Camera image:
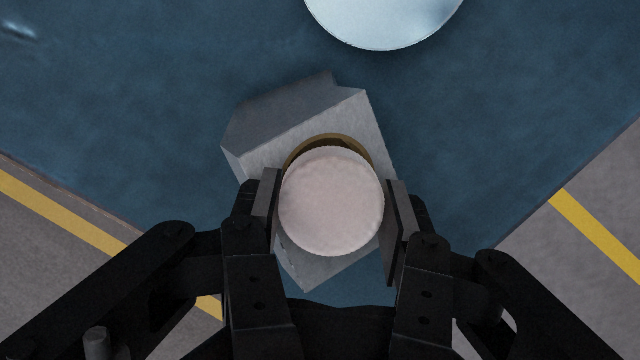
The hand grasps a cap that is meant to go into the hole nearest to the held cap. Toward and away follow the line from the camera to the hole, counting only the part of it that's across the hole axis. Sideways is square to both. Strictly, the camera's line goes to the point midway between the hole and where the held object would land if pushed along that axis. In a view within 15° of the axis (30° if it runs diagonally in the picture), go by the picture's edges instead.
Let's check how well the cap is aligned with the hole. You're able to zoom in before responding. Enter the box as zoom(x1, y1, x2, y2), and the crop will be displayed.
zoom(240, 120, 410, 290)
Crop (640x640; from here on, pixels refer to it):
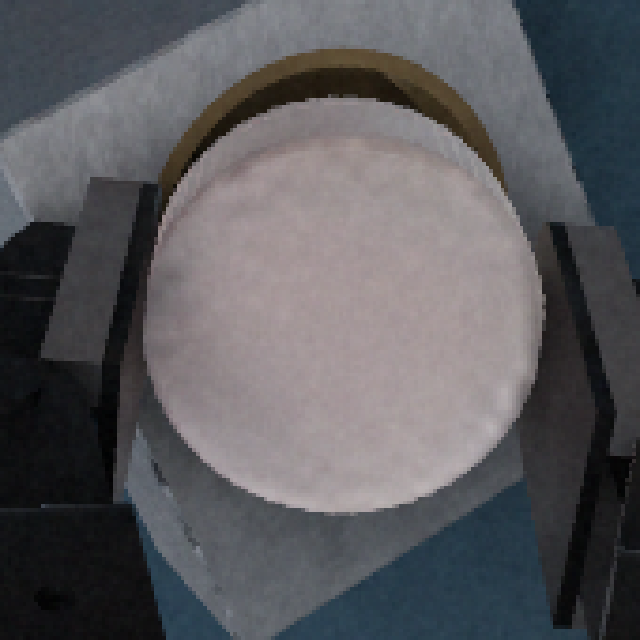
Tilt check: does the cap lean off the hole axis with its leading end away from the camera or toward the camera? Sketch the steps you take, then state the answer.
Leading end at (338, 278)
10 mm back along its center line: (341, 308)
If it were straight, that would be at (380, 303)
The difference has a component of 26.7 px toward the camera
At about 8.8 px/mm, that's 26.7 / 8.8 = 3.0 mm
Its back end leans asin(3.0 / 10) = 17° that way, so its leading end points away from the camera
Final answer: away
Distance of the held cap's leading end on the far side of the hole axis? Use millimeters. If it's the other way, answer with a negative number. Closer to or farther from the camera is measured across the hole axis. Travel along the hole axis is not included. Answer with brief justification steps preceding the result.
Leading end at (338, 278), hole at (332, 248)
Gap along the axis ≈ 9.2 mm
Pushed straight in, it lands at (303, 257)
Its miss has a component of 20.9 px toward the camera
Scale that way ≈ 8.15 px/mm
Offset = 20.9 / 8.15 = 2.6 mm
Final answer: -2.6
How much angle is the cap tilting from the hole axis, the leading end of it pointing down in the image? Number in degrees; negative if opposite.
-14
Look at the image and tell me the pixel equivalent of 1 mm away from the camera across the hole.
8.1
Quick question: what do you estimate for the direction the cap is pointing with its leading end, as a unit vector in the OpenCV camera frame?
[-0.01, -0.27, 0.96]
